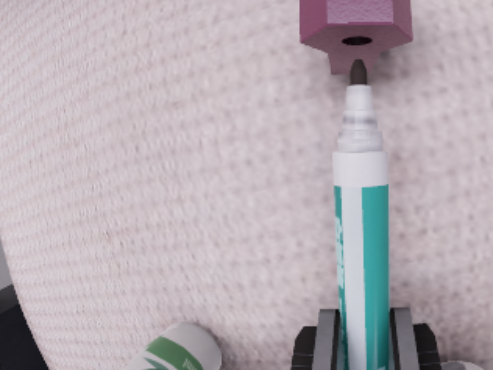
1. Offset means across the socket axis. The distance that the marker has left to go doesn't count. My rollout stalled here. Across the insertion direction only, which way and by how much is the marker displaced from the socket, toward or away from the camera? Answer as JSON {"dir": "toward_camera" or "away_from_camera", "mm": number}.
{"dir": "away_from_camera", "mm": 2.5}
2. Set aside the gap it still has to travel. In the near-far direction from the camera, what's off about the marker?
It's too far from the camera.
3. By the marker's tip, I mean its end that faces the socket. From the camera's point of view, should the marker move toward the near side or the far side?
Toward the near side.
